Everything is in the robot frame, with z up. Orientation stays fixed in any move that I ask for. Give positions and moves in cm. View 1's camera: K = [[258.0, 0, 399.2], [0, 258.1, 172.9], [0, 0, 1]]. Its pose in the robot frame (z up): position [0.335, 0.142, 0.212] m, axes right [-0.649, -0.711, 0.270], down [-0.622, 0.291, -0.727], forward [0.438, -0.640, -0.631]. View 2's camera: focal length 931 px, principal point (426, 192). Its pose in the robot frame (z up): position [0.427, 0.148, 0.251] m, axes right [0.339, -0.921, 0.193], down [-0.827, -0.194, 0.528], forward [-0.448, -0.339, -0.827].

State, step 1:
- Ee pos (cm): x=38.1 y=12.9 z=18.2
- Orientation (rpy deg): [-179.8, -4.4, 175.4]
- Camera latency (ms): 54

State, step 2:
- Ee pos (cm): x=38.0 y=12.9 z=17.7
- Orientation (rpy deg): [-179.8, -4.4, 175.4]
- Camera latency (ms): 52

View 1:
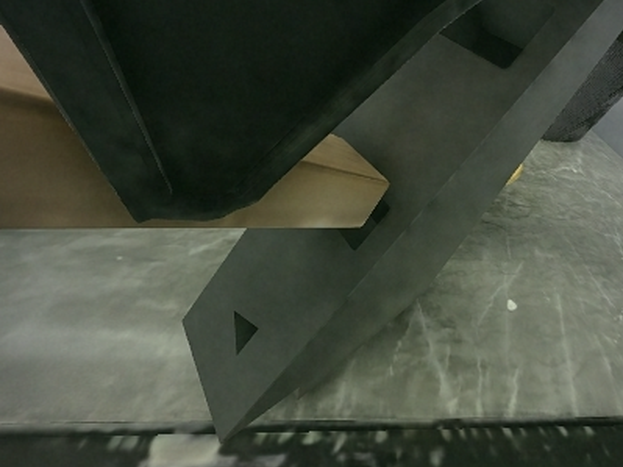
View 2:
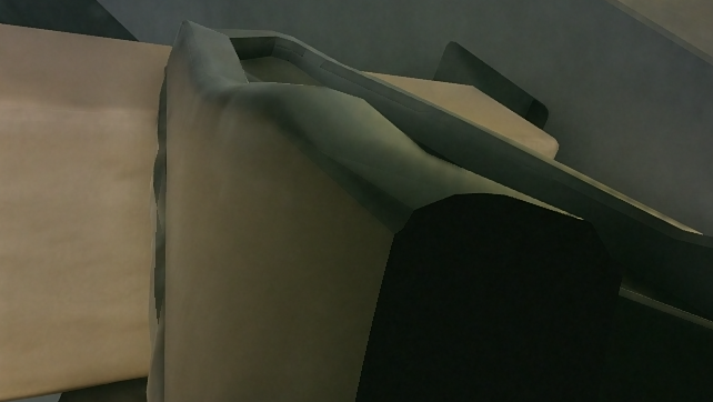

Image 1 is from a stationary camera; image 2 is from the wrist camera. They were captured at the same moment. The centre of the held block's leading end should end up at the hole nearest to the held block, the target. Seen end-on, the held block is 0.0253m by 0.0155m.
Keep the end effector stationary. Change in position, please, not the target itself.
x=0.0 y=0.0 z=0.0
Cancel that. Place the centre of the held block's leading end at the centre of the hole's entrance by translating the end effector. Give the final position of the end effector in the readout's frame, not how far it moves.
x=38.0 y=13.0 z=16.9
